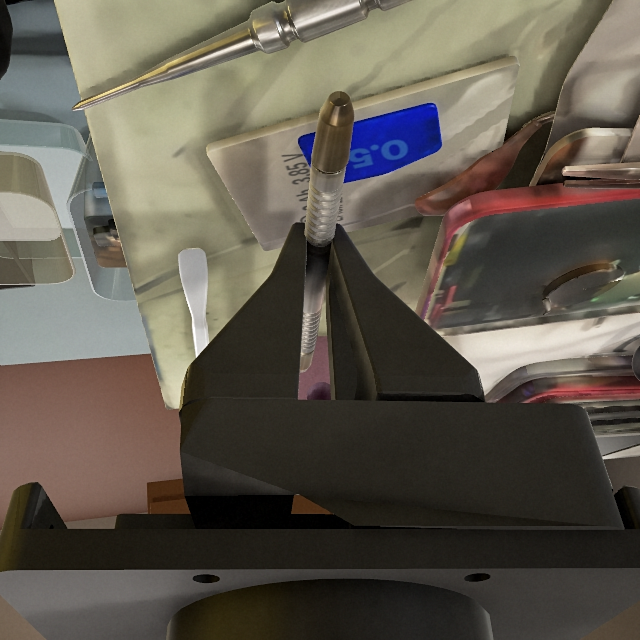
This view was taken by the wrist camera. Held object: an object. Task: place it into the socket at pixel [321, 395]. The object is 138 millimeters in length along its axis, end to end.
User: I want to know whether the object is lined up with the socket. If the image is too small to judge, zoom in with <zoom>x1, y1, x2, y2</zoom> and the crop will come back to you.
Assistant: <zoom>230, 300, 370, 440</zoom>
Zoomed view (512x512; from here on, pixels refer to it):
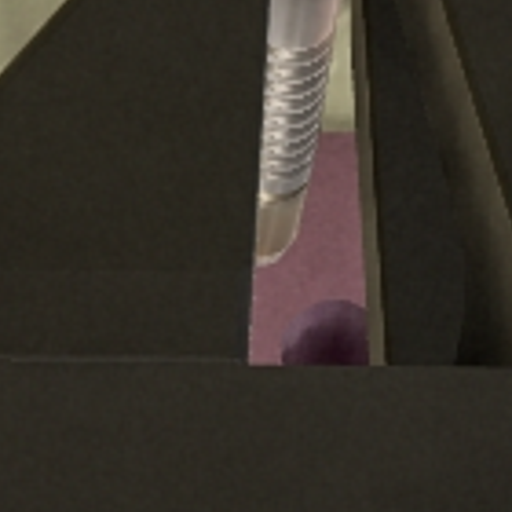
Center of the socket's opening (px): (333, 349)
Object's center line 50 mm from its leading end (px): (291, 25)
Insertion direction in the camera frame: [-0.07, 0.44, 0.89]
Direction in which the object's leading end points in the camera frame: [-0.08, 0.44, 0.90]
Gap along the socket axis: 18.4 mm
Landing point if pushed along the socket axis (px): (252, 303)
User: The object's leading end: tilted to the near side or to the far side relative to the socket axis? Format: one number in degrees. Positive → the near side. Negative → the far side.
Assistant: 0
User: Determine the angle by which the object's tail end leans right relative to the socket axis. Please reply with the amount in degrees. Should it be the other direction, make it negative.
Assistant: 1
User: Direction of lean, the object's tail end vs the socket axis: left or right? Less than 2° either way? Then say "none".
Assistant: none
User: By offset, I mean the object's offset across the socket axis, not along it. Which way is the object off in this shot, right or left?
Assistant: It's off to the left.
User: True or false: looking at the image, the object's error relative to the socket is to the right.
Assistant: False
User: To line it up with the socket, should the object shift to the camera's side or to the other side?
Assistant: the camera's side
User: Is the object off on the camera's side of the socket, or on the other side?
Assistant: the other side
